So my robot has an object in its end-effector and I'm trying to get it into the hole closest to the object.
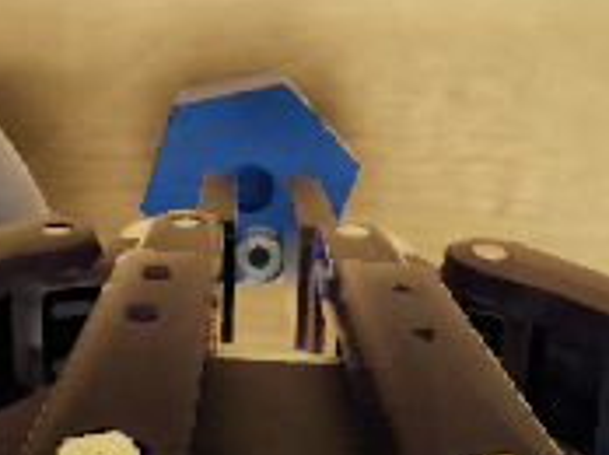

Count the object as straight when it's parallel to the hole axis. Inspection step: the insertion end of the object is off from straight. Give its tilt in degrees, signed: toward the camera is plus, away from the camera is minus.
-14°
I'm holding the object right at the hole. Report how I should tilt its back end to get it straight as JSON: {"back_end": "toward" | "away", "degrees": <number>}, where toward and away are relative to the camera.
{"back_end": "away", "degrees": 14}
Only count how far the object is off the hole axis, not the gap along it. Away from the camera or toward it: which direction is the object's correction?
Toward the camera.
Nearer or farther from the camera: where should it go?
nearer
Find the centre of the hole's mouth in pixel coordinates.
(249, 188)
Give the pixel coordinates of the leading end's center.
(258, 250)
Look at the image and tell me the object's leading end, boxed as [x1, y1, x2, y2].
[234, 225, 283, 275]
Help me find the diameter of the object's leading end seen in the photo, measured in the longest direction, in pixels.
50
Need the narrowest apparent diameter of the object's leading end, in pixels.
49
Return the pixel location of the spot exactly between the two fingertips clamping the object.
(260, 218)
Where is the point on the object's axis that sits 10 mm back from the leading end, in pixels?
(259, 258)
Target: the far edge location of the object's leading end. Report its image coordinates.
(261, 275)
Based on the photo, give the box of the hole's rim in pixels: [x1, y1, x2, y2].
[224, 164, 274, 213]
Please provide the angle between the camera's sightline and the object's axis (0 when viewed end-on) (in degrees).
10
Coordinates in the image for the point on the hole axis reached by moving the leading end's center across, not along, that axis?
(253, 223)
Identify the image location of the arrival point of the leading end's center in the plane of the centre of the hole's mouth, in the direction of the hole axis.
(253, 212)
